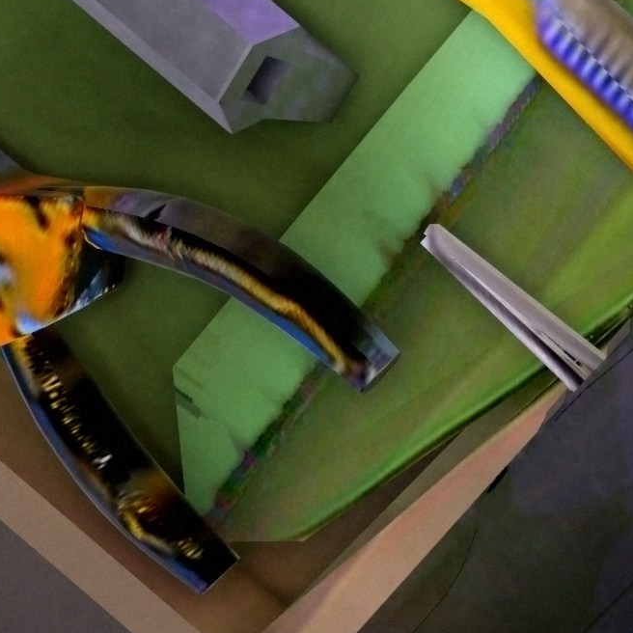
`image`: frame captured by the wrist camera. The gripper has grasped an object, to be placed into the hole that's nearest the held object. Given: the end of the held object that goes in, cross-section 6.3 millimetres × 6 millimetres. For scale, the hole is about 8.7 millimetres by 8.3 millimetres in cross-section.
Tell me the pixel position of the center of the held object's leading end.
(428, 232)

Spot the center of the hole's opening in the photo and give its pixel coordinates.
(265, 81)

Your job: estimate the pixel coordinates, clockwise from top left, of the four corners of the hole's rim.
(266, 55), (291, 62), (264, 105), (239, 100)

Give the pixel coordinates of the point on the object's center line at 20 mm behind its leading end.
(514, 305)

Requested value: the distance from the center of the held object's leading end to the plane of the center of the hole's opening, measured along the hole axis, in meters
0.0344

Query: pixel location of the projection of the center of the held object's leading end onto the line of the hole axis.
(423, 215)

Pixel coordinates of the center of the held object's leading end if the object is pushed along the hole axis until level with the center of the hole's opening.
(279, 106)

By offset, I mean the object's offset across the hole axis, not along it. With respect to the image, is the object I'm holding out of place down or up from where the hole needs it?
down

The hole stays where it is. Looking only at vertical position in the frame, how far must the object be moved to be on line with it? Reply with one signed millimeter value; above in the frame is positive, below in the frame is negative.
+1.7 mm

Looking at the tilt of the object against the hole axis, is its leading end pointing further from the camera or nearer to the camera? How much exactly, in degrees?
1 deg nearer

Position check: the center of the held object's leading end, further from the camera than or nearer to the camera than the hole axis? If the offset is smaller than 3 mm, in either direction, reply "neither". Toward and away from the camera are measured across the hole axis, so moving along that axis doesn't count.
further

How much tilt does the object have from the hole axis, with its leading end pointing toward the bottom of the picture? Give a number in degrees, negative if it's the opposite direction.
0
